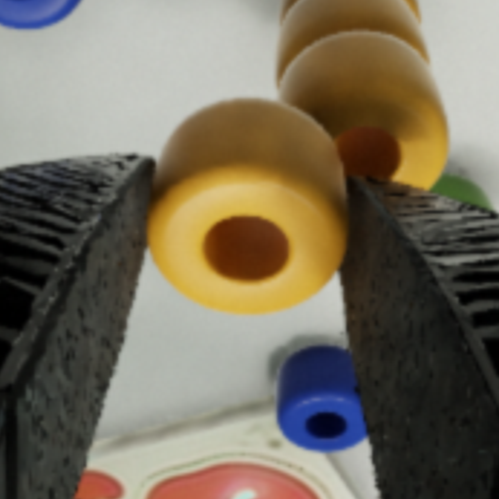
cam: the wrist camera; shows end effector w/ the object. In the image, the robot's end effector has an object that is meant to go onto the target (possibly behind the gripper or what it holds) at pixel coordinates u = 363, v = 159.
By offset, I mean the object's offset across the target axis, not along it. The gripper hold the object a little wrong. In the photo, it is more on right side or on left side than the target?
Left side

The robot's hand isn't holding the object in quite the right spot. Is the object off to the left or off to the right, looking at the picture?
It's off to the left.

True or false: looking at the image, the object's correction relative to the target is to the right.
True

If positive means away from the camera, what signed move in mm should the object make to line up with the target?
+4 mm
